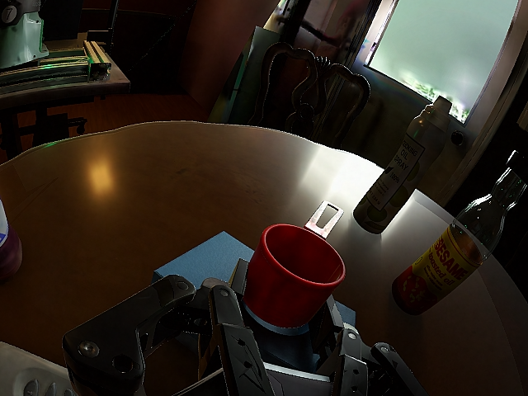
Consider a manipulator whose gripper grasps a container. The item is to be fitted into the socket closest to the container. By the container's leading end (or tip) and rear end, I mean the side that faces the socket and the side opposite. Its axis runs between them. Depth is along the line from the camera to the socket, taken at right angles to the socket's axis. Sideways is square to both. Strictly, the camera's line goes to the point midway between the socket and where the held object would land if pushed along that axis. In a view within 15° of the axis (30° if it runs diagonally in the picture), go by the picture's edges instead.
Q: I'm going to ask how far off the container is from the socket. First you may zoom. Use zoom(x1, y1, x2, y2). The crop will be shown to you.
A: zoom(140, 200, 320, 380)
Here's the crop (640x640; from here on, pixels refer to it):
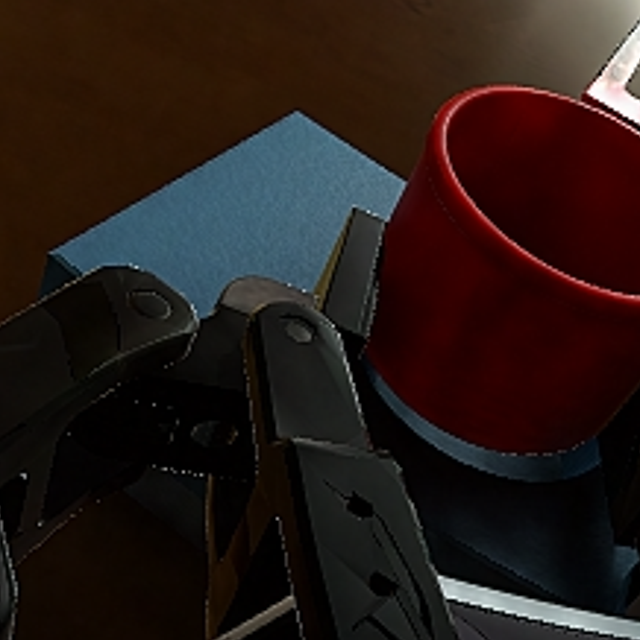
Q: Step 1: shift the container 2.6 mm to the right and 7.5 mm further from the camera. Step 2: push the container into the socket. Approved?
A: Not yet. Tilt the container's rear end 5.6° further from the camera, pivoting on its leading end. Then make that move, and guide it straight in.
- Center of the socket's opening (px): [492, 362]
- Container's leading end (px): [491, 339]
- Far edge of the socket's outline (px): [536, 298]
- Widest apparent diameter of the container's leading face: 286 px
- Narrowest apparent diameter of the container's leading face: 190 px
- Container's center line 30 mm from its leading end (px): [570, 214]
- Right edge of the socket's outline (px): [615, 440]
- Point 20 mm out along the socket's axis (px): [545, 287]
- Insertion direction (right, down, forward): [-0.42, 0.85, 0.31]
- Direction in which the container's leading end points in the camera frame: [-0.37, 0.84, 0.40]
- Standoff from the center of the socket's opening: 9.9 mm
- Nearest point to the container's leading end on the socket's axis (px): [517, 326]
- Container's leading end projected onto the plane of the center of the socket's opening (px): [465, 375]
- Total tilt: 5.7°
